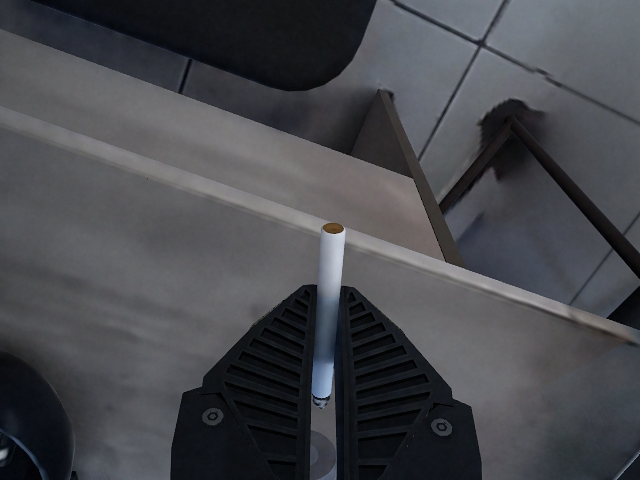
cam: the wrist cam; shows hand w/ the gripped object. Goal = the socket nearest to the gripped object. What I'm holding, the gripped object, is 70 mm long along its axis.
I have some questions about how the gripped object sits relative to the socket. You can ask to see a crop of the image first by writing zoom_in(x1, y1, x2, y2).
zoom_in(190, 270, 400, 480)
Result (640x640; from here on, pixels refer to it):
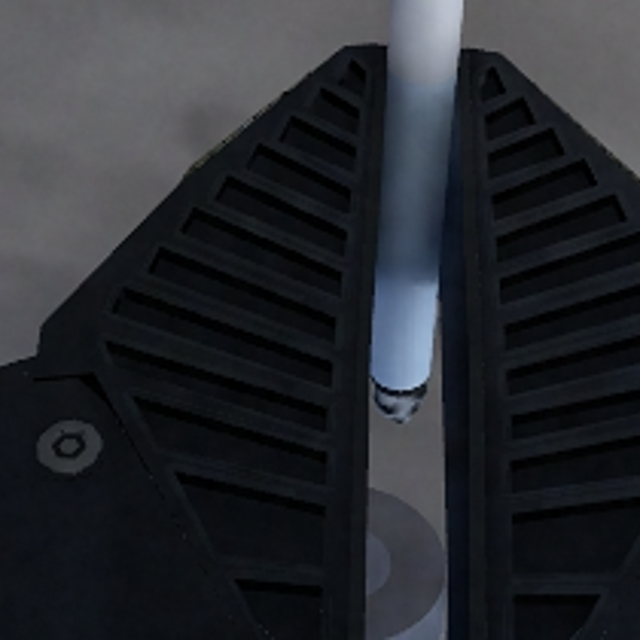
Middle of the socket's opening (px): x=346, y=560
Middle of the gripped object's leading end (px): x=396, y=411
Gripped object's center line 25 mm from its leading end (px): x=408, y=246
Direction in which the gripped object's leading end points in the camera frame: [-0.05, 0.83, 0.55]
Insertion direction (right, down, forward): [-0.08, 0.89, 0.45]
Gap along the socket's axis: 23 mm
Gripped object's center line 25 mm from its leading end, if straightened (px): x=414, y=228
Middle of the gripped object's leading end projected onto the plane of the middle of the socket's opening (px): x=381, y=561
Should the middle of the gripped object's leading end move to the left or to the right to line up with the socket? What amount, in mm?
4 mm left
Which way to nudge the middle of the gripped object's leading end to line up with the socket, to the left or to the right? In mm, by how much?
4 mm left
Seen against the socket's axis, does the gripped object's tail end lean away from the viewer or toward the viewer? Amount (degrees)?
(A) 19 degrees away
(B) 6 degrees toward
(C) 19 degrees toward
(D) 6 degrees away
B
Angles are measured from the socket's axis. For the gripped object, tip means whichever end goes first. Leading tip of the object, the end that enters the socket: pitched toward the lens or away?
Away
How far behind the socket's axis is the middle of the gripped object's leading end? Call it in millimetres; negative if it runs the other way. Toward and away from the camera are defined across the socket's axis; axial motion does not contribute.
0
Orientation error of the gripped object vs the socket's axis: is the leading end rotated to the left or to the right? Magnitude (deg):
1 degree right
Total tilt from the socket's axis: 7 degrees
